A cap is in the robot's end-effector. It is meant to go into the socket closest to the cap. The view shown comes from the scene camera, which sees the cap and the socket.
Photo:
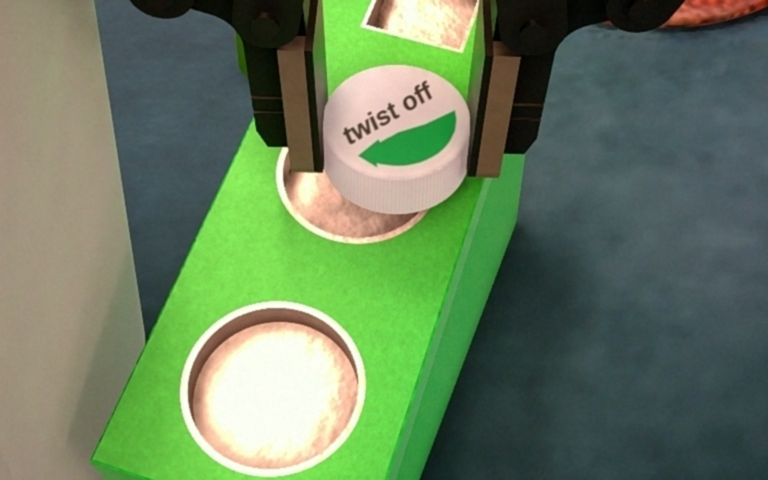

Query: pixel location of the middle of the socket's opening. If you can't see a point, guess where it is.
(358, 171)

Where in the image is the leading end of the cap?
(395, 154)

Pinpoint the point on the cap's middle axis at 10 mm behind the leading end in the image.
(396, 125)

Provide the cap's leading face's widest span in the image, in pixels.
147 px

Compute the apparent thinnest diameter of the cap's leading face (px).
116 px

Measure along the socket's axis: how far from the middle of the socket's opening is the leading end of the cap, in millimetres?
4.9 mm

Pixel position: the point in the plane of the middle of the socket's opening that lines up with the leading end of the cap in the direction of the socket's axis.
(395, 166)

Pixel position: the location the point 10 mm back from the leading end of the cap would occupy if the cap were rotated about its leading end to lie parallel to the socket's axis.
(396, 127)

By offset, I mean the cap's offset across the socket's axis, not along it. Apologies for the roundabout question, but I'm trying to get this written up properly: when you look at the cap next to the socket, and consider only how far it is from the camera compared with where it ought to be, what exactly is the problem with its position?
It's too far from the camera

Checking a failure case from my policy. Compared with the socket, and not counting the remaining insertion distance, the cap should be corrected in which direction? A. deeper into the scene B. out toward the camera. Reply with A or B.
B

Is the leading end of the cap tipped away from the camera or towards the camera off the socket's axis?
Towards

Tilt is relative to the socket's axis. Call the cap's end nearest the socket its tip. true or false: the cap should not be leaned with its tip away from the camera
false

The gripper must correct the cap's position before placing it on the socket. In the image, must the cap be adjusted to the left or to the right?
To the left
